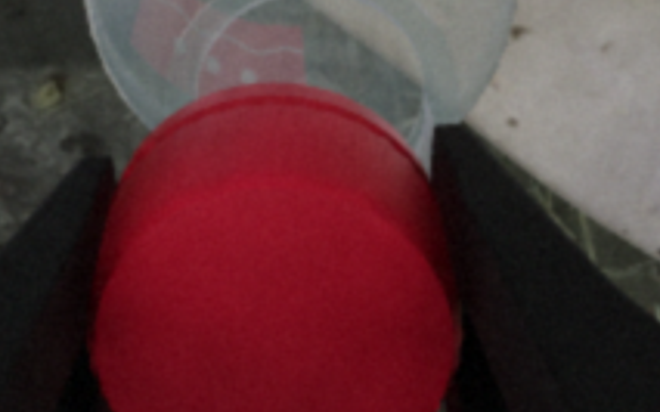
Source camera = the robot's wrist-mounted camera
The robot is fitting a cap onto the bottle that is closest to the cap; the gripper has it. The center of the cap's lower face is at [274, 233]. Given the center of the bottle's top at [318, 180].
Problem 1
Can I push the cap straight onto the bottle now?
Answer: No. Tilt the cap's rear end 2 degrees away from the camera, pivoting on its leading end. Move the cap 4.5 mm right and 3.5 mm towards the camera. Then push it straight on.
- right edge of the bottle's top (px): [446, 173]
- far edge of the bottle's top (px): [323, 289]
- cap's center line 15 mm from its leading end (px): [274, 328]
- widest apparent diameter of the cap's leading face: 330 px
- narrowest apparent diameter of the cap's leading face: 291 px
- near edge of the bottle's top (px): [313, 63]
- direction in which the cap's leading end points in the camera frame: [0.01, -0.28, 0.96]
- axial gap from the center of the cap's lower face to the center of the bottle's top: 3.5 mm
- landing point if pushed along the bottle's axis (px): [274, 213]
